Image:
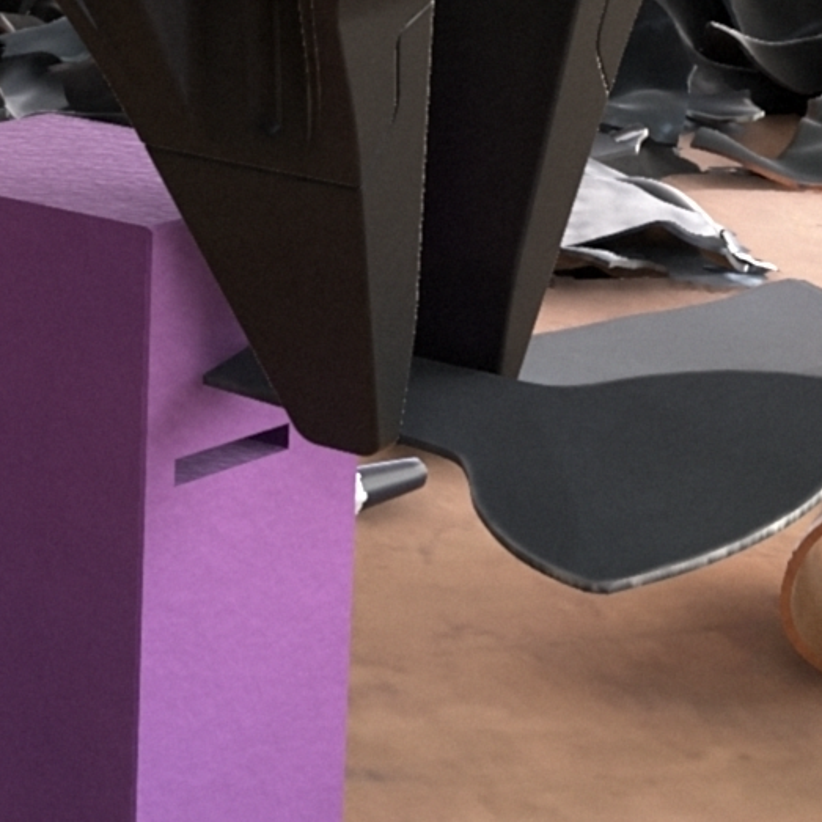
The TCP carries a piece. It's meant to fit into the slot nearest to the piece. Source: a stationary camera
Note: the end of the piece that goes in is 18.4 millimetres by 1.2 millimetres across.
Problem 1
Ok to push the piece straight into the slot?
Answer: Not yet. Roll the piece 13° clockwise, as seen from its tail end. Move the piece 11 mm toward the bottom of the picture and 4 mm further from the camera. Then guide it straight in.
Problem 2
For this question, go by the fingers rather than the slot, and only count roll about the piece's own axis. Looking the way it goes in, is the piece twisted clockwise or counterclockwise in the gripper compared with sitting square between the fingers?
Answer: It's twisted counterclockwise in the gripper.
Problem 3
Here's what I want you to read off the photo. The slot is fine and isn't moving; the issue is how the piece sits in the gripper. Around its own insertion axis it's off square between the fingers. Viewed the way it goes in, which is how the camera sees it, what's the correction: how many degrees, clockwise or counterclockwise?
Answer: 8 degrees clockwise
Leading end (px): (242, 354)
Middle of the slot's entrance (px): (233, 454)
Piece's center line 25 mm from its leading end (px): (423, 402)
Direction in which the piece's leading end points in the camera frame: [-0.81, -0.19, 0.56]
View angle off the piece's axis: 52°
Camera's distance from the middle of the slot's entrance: 39.4 cm
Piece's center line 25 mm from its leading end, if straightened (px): (428, 397)
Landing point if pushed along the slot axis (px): (237, 353)
